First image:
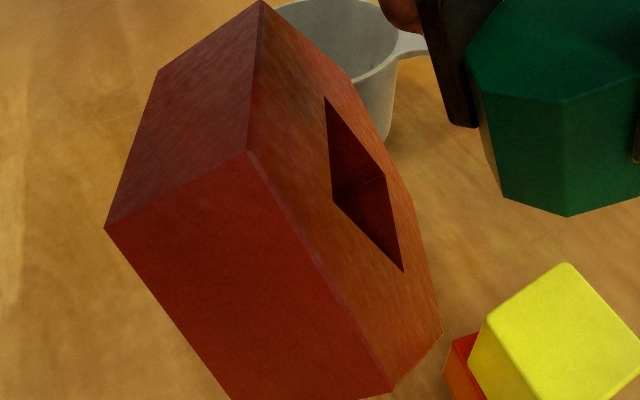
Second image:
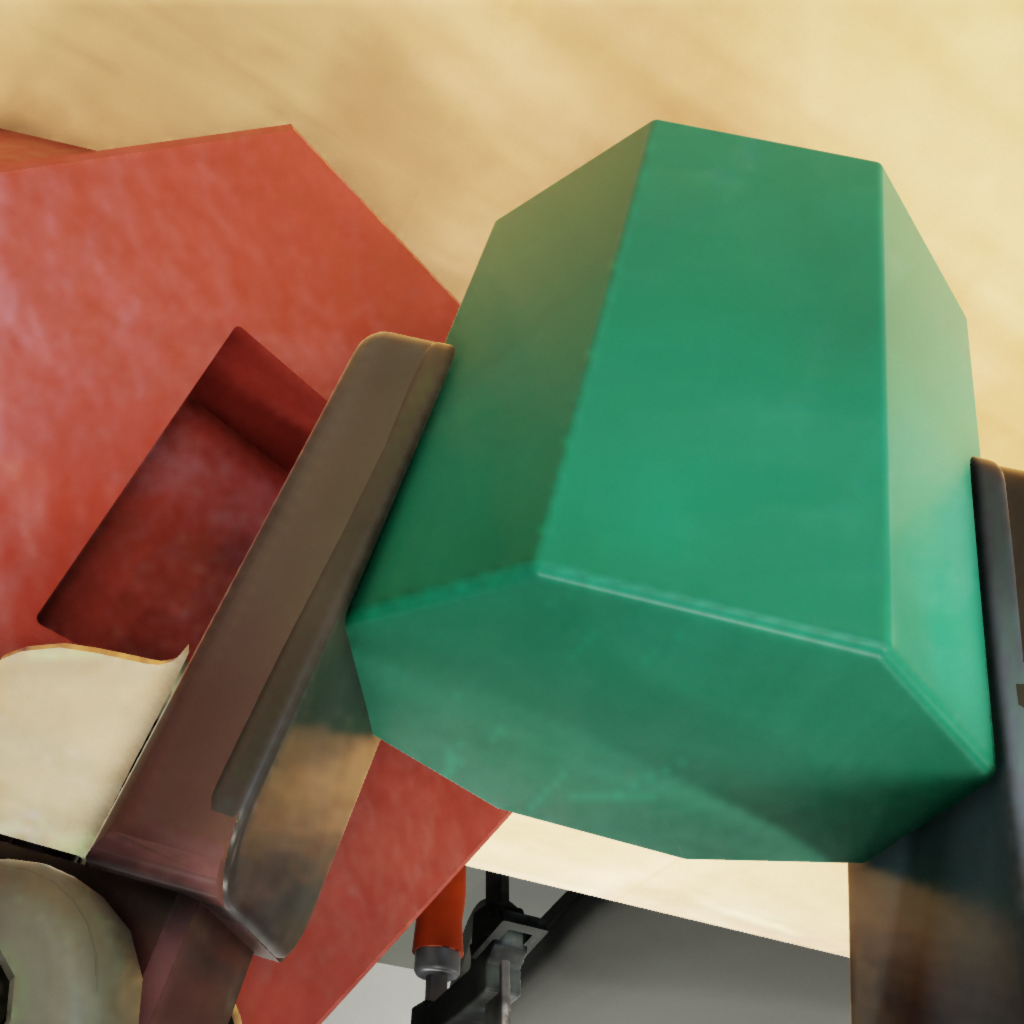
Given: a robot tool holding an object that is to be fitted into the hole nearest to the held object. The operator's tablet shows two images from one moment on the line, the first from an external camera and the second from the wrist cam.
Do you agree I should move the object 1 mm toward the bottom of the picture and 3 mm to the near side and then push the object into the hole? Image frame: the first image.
Not yet. That move goes the wrong way. Swing the object's tail end 4° toward the top of the picture and 6° to the near side, pivoting on its leading end. Shift the object 1 mm toward the bottom of the picture and 3 mm to the far side. Then guide it straight in.
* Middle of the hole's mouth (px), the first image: x=364, y=184
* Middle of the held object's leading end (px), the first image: x=483, y=129
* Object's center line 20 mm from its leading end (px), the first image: x=572, y=97
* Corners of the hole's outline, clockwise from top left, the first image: x=323, y=95, x=385, y=174, x=404, y=274, x=332, y=201
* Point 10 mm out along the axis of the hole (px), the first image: x=397, y=170
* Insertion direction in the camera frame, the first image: [-0.84, 0.37, 0.39]
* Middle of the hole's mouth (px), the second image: x=288, y=556
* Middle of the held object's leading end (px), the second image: x=490, y=562
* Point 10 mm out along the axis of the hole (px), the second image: x=337, y=548
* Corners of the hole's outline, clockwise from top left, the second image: x=237, y=323, x=459, y=514, x=339, y=785, x=33, y=620
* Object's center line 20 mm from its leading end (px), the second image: x=688, y=507
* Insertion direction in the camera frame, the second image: [-0.71, 0.13, 0.70]
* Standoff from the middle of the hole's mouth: 34 mm
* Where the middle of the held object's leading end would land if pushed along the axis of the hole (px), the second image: x=289, y=587
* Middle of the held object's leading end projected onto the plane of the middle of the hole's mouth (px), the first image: x=360, y=184
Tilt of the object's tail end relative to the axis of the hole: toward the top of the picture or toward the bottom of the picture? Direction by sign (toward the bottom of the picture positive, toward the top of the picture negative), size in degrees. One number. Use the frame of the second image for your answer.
-6
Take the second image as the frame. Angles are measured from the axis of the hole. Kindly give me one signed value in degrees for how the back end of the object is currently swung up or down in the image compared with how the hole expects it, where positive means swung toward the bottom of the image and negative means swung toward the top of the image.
-6°
